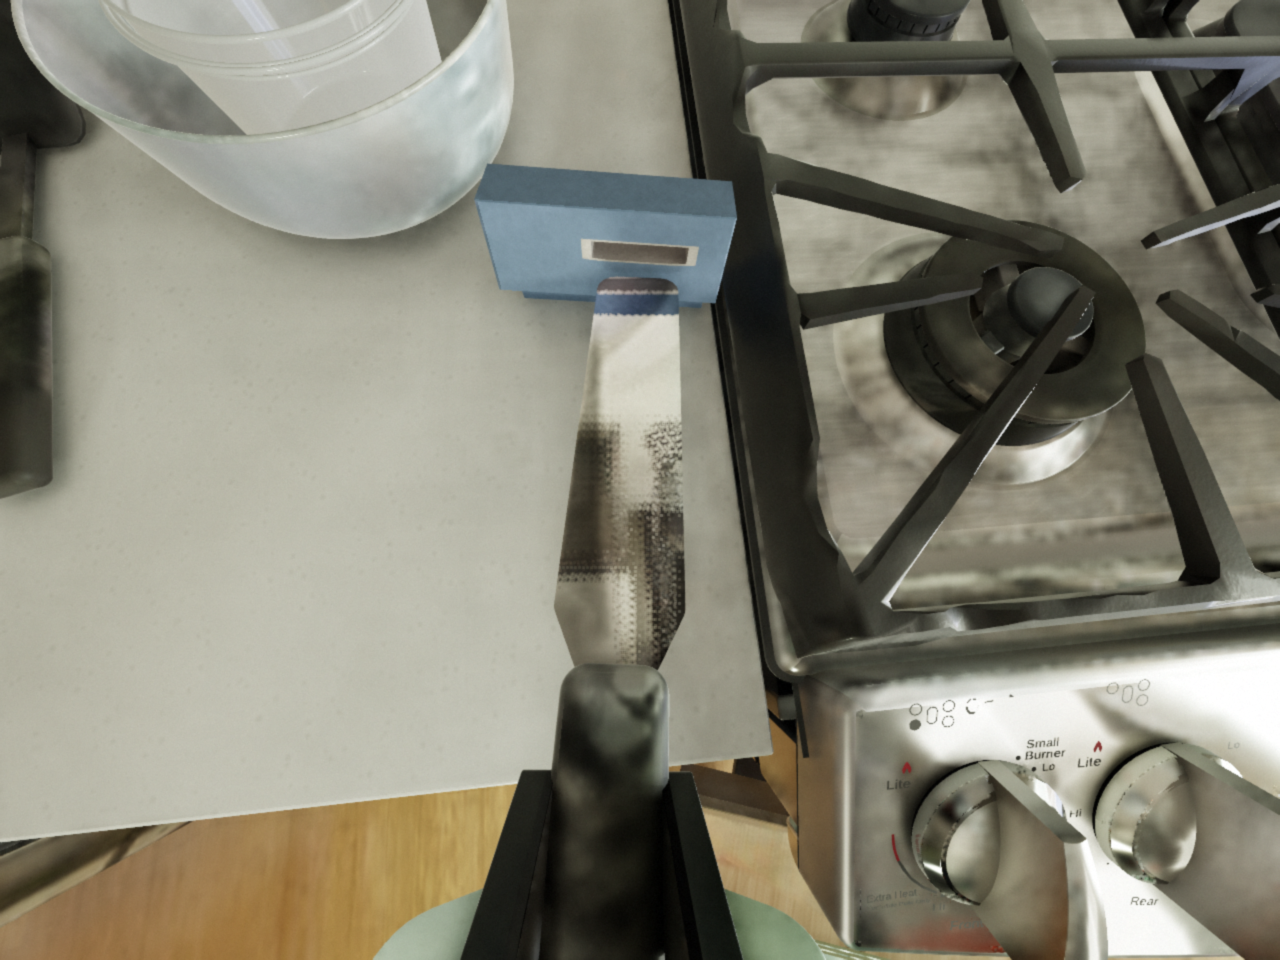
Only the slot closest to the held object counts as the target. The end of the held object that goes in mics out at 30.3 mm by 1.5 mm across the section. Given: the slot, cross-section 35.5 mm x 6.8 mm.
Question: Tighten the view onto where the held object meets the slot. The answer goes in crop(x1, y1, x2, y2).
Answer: crop(420, 120, 840, 540)
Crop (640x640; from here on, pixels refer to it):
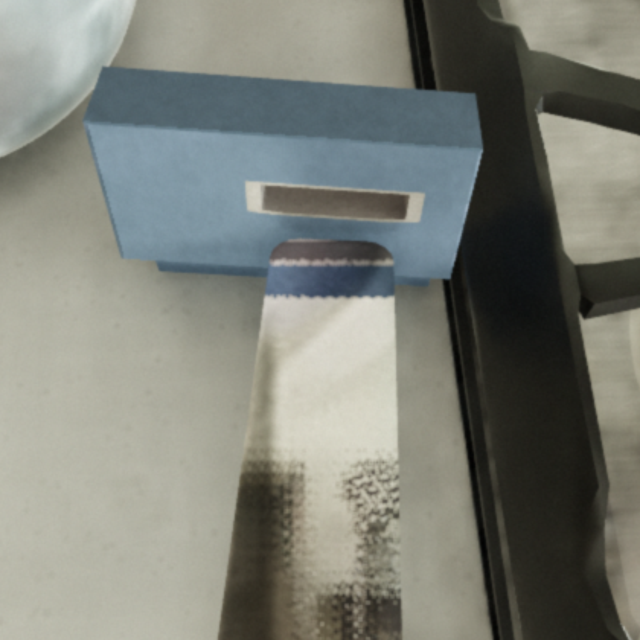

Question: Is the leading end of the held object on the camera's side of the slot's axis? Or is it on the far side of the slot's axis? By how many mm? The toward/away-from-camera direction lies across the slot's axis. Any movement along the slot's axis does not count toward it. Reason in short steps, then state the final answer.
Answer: Leading end at (332, 241), slot at (334, 203)
Gap along the axis ≈ 4.1 mm
Pushed straight in, it lands at (333, 231)
Its miss has a component of 27.9 px away from the camera
Scale that way ≈ 3.74 px/mm
Offset = 27.9 / 3.74 = 7.5 mm
Answer: Far side, 7.5 mm

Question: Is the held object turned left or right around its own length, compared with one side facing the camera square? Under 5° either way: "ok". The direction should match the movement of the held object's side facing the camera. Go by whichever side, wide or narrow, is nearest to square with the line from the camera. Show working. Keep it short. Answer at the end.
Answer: Across its leading end, its midline runs from (284, 239) to (381, 243)
Square to the camera, that would run from (284, 238) to (381, 245)
So it's rolled about 2° left
Answer: ok

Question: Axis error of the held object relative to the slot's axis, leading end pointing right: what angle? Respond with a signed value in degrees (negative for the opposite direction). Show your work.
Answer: Leading end at (332, 241)
50 mm back along its center line: (324, 399)
If it were straight, that would be at (326, 397)
The difference has a component of 2.0 px left
At about 4.69 px/mm, that's 2.0 / 4.69 = 0.4 mm
Its tail end leans asin(0.4 / 50) = 0° that way
Answer: 0

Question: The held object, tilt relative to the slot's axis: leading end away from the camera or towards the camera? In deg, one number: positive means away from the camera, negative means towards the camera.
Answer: -1
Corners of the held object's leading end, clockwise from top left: (284, 237), (381, 241), (381, 246), (284, 242)
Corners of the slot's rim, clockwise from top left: (260, 184), (409, 194), (405, 220), (261, 211)
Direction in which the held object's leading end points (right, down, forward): [0.04, -0.89, 0.45]
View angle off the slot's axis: 34°
